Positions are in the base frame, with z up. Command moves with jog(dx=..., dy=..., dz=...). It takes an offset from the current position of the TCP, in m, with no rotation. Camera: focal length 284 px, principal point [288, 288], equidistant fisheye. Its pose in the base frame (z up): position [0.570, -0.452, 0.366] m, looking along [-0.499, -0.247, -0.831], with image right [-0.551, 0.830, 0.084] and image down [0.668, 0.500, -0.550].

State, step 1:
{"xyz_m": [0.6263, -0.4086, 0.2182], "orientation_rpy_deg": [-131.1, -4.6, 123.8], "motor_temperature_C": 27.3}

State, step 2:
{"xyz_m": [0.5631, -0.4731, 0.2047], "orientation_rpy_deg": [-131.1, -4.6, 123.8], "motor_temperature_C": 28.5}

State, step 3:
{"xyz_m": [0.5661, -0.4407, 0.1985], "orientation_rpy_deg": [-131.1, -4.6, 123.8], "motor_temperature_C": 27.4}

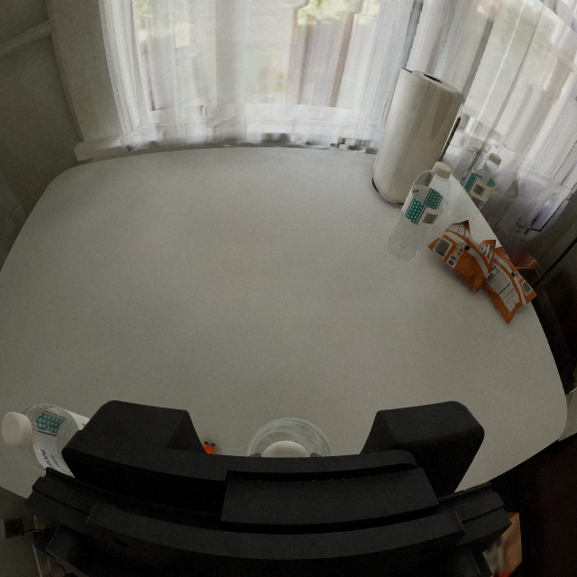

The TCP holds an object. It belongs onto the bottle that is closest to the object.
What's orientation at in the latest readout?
[-131.1, -4.6, 123.8]
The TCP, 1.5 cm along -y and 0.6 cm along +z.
jog(dx=0.0000, dy=-0.0150, dz=0.0060)
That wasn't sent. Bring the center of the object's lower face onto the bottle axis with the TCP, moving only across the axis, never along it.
jog(dx=-0.0063, dy=0.0043, dz=0.0000)
